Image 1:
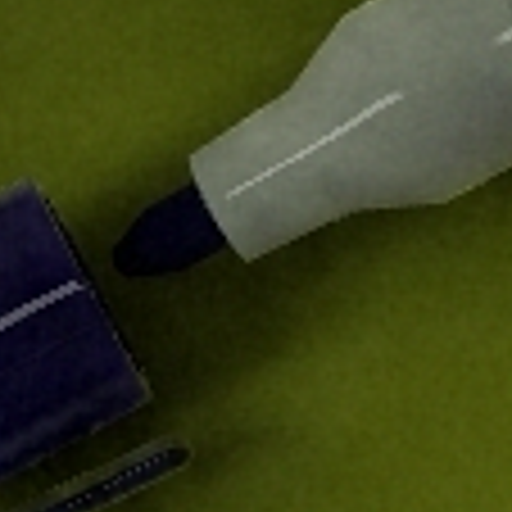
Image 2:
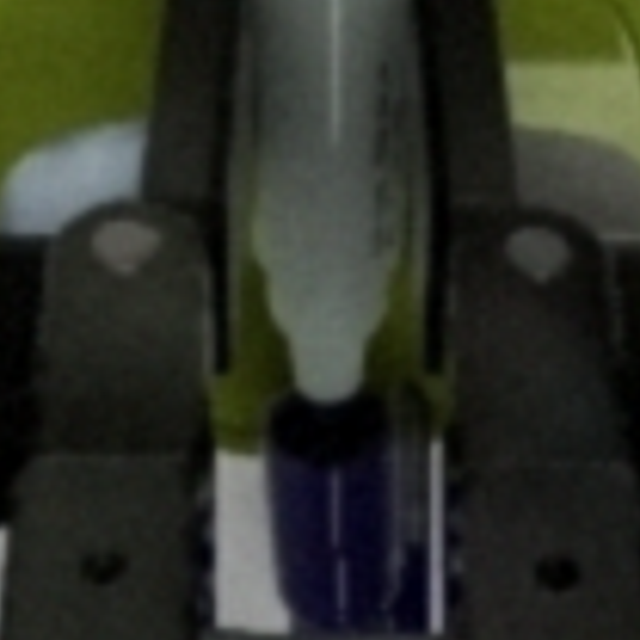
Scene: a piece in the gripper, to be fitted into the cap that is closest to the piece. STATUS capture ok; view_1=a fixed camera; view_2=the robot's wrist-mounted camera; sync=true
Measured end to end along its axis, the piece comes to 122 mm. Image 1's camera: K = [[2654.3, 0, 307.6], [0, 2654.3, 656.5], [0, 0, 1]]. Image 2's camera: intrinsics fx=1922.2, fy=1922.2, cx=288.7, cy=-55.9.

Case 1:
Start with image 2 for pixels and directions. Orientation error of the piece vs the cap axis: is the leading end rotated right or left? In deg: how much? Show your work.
Leading end at (327, 420)
50 mm back along its center line: (329, 82)
If it were straight, that would be at (302, 29)
The difference has a component of 22.7 px right
At about 10.33 px/mm, that's 22.7 / 10.33 = 2.2 mm
Its tail end leans asin(2.2 / 50) = 3° that way, so its leading end points left
Answer: left, 3°
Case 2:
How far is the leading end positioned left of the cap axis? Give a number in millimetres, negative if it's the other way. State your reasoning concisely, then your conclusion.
Leading end at (327, 420), cap at (326, 422)
Gap along the axis ≈ 1.7 mm
Pushed straight in, it lands at (328, 431)
Its miss has a component of 1.0 px right
Scale that way ≈ 8.97 px/mm
Offset = 1.0 / 8.97 = 0.1 mm
Answer: -0.1
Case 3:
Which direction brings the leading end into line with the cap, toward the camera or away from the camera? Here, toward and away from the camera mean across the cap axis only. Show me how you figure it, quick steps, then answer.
Image 2: leading end at (327, 420), cap at (326, 422)
Image 1: leading end at (113, 268), cap at (93, 286)
Let g be the gap along the axis, d the offset away from image 2's camera, and s the offset to the right in image 2
s ≈ 0.1 mm
In image 2 it looks 0.2 mm out along the axis: 0.75 g + 0.66 d = 0.2
In image 1 it looks 1.6 mm out along the axis: 1.0 g + 0.04 d - 0.01 s = 1.6
Solving: g = 1.7 mm, d = -1.6 mm
Answer: away
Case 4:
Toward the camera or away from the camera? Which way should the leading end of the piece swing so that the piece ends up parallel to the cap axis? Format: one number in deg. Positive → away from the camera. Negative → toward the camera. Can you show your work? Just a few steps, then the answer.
If it were straight, the piece would be seen about 49° from end-on
It's seen about 38° from end-on
Its tail end leans 49 - 38 = 11° toward the camera, so its leading end points away from the camera
Answer: -11
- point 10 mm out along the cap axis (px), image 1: (237, 209)
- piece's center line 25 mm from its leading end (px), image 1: (476, 63)
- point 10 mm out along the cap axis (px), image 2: (322, 351)
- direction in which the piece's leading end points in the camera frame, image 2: [0.01, 0.79, 0.61]
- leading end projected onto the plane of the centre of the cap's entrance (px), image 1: (89, 281)
